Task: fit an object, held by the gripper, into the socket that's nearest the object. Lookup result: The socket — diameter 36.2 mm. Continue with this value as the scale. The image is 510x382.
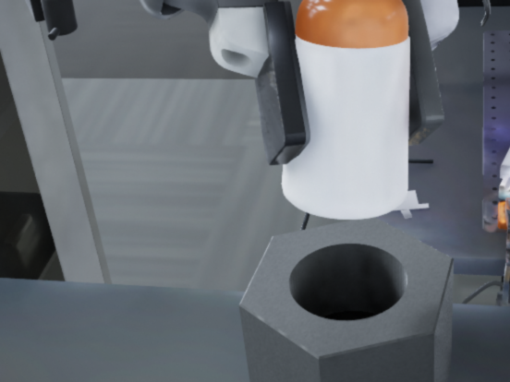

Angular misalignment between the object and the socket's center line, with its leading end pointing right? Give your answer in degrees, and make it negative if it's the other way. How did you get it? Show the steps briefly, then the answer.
Leading end at (343, 197)
50 mm back along its center line: (352, 18)
If it were straight, that would be at (334, 33)
The difference has a component of 18.5 px right
At about 3.99 px/mm, that's 18.5 / 3.99 = 4.6 mm
Its top leans asin(4.6 / 50) = 5° that way, so its leading end points left
So: -5
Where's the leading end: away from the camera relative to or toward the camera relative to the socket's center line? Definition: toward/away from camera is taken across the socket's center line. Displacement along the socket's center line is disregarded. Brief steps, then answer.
Leading end at (343, 197), socket at (347, 280)
Gap along the axis ≈ 37.4 mm
Pushed straight in, it lands at (349, 298)
Its miss has a component of 18.4 px toward the camera
Scale that way ≈ 2.17 px/mm
Offset = 18.4 / 2.17 = 8.5 mm
So: toward
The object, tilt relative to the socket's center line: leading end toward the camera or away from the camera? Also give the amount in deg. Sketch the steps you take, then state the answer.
If it were straight, the object would be seen about 54° from end-on
It's seen about 66° from end-on
Its top leans 66 - 54 = 12° away from the camera, so its leading end points toward the camera
So: toward, 12°
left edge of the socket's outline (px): (288, 283)
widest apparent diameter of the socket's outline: 118 px
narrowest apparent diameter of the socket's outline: 77 px
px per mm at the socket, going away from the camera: 2.1
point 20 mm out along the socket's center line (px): (344, 228)
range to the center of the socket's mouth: 30.8 cm
